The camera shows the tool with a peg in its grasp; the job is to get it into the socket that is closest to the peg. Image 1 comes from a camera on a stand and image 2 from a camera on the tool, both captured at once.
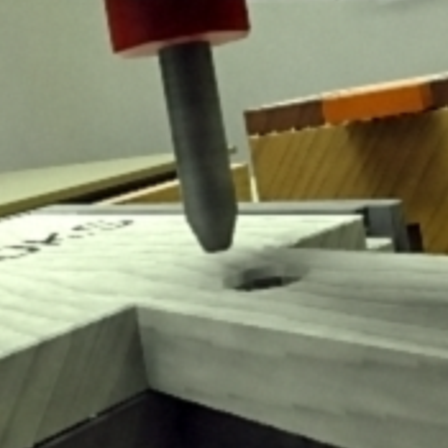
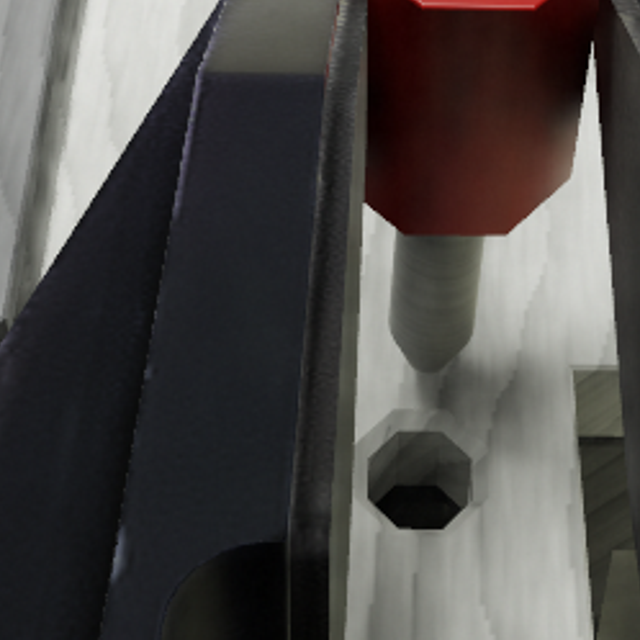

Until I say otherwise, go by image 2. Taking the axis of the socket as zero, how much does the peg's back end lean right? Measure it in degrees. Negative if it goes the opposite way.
1
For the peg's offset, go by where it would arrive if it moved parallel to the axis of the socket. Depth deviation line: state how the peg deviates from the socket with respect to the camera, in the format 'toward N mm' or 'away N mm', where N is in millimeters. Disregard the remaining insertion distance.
away 7.3 mm
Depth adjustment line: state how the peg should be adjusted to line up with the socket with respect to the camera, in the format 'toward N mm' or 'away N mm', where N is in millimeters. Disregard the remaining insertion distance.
toward 7.3 mm
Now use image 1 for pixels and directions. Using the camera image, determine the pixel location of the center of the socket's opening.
[266, 277]
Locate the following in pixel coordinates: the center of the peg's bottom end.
[218, 250]
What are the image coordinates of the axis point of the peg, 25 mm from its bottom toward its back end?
[180, 27]
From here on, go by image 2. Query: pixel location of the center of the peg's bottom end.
[427, 356]
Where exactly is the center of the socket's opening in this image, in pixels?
[420, 470]
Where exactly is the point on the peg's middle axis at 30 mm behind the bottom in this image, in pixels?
[456, 65]
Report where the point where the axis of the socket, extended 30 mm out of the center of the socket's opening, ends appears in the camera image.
[439, 193]
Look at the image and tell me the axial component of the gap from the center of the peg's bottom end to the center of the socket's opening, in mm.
2.3 mm
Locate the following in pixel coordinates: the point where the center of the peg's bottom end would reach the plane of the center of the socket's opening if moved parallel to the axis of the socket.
[426, 374]
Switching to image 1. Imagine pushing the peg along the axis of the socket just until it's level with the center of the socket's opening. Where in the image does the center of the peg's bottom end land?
[221, 271]
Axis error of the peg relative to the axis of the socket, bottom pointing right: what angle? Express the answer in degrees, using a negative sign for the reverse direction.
0
